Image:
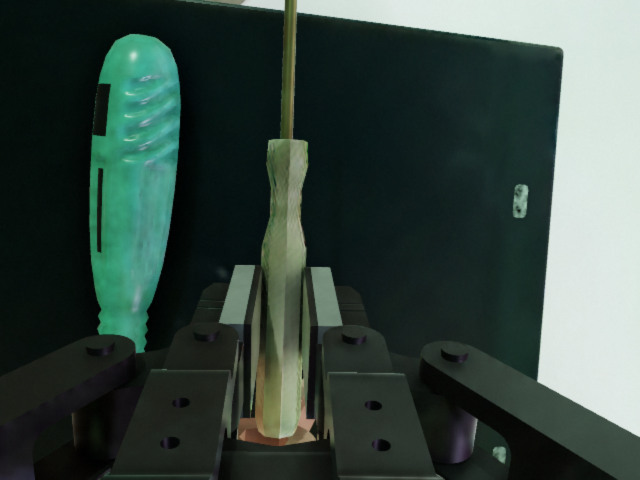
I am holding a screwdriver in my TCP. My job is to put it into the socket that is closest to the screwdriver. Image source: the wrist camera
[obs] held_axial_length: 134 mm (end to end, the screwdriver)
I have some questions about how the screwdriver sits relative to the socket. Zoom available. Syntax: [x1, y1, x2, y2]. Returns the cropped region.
[150, 240, 390, 480]
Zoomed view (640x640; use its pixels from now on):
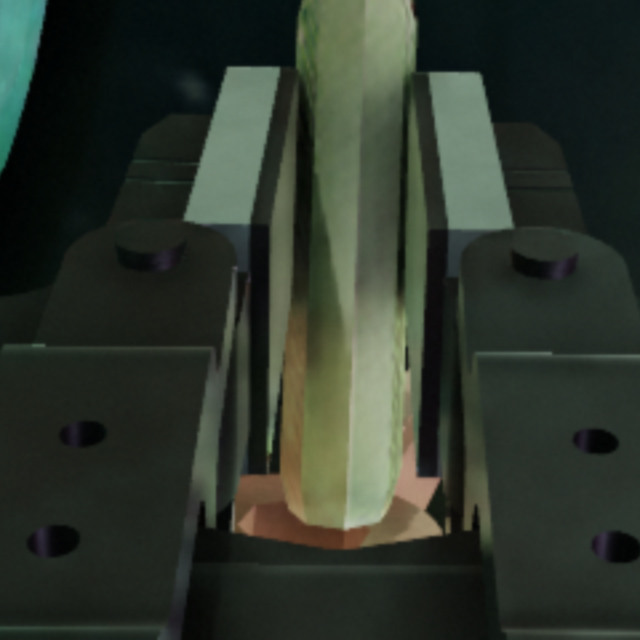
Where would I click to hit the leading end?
(339,508)
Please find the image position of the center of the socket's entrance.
(304,527)
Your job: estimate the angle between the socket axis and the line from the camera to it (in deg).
67 deg
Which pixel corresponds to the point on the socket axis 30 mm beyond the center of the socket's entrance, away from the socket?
(336,229)
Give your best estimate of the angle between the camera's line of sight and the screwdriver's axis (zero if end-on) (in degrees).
69 deg
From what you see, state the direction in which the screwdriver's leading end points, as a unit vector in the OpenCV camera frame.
[-0.03, 1.00, 0.06]
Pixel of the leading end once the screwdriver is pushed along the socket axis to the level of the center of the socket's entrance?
(337,529)
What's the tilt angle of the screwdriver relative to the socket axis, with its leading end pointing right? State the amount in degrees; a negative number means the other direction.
4
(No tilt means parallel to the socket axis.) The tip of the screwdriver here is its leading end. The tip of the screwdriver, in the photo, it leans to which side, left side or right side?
right
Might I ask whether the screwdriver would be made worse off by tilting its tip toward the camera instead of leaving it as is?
Yes
